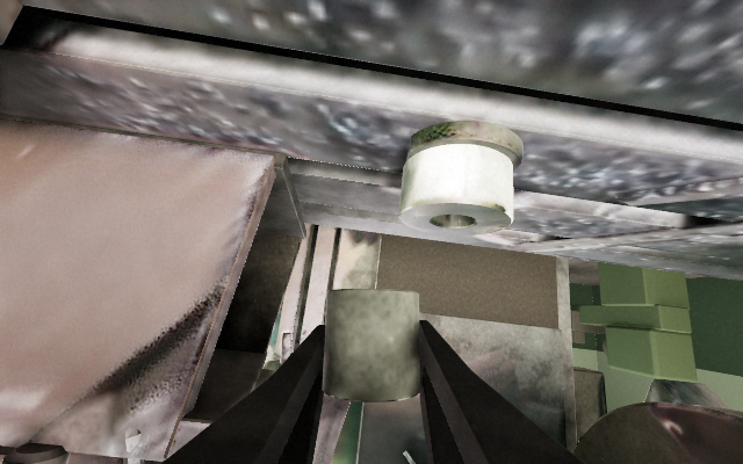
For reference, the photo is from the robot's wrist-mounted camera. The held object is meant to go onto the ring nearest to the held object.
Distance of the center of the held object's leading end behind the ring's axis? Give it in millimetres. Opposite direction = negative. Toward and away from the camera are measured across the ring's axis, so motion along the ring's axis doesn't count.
5
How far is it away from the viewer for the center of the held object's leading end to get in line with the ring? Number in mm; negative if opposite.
-5
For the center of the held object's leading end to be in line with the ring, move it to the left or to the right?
Right
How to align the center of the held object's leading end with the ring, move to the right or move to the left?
Right
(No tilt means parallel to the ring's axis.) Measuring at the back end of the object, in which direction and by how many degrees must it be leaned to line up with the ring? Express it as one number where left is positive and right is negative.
+6°
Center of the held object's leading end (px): (372, 292)
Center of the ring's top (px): (453, 222)
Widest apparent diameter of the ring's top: 114 px
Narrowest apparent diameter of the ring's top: 34 px
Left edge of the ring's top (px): (398, 218)
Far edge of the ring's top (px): (446, 235)
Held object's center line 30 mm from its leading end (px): (371, 379)
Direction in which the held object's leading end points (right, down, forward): [0.02, -0.96, 0.26]
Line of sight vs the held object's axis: 86°
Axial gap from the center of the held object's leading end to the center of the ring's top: 28 mm
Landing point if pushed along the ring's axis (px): (380, 220)
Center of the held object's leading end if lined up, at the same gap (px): (449, 299)
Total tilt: 6°
